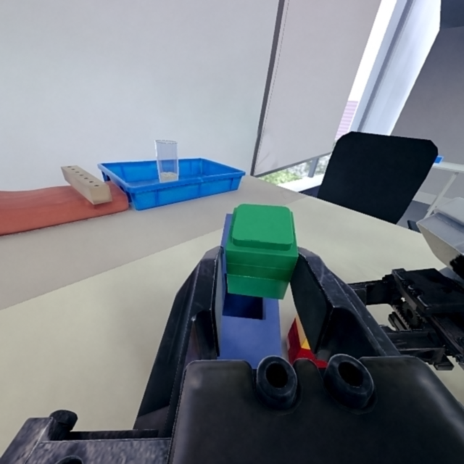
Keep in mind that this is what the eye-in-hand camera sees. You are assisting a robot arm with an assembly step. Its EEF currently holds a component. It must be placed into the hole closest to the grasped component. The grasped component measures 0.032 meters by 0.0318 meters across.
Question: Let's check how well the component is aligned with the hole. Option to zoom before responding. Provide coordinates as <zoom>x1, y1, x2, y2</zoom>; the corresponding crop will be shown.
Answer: <zoom>200, 200, 360, 360</zoom>
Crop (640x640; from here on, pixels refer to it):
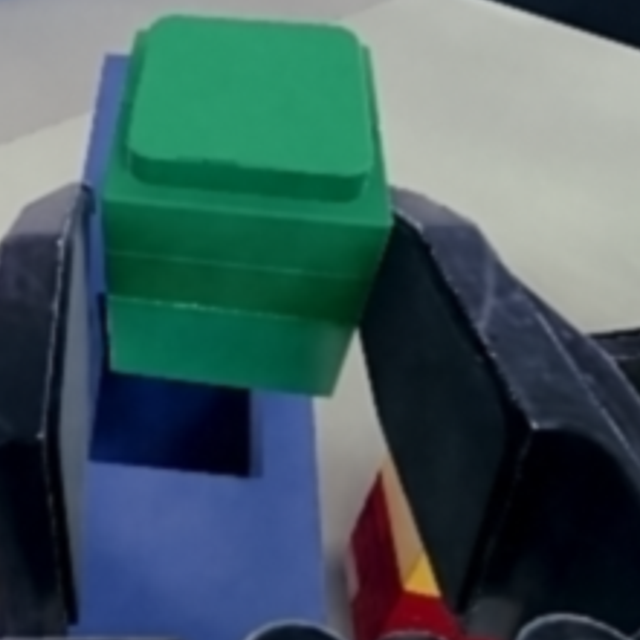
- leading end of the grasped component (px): (226, 292)
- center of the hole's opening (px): (172, 377)
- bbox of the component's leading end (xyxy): [110, 205, 334, 400]
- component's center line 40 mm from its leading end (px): (248, 103)
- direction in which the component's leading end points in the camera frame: [0.02, 0.72, 0.69]
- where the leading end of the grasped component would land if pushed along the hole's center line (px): (215, 374)
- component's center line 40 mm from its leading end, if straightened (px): (248, 120)
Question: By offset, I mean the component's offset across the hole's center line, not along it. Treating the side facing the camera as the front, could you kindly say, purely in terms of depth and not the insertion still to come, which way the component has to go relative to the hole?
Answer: Toward the front
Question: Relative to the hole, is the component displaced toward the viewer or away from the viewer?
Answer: Away from the viewer
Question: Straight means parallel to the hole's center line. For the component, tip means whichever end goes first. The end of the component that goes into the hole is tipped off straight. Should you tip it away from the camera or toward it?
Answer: away
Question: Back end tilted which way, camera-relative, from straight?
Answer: Away from the camera.
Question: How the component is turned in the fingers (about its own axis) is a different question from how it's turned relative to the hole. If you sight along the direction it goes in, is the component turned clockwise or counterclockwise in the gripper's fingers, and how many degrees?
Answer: Clockwise, 9 degrees
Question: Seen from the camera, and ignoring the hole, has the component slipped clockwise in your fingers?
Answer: Yes
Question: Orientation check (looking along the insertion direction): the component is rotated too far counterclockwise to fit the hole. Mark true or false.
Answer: False
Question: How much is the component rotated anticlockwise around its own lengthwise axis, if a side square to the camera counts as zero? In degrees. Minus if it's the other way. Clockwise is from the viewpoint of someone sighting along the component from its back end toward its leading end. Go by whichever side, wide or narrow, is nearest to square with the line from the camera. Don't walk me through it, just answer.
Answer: +2
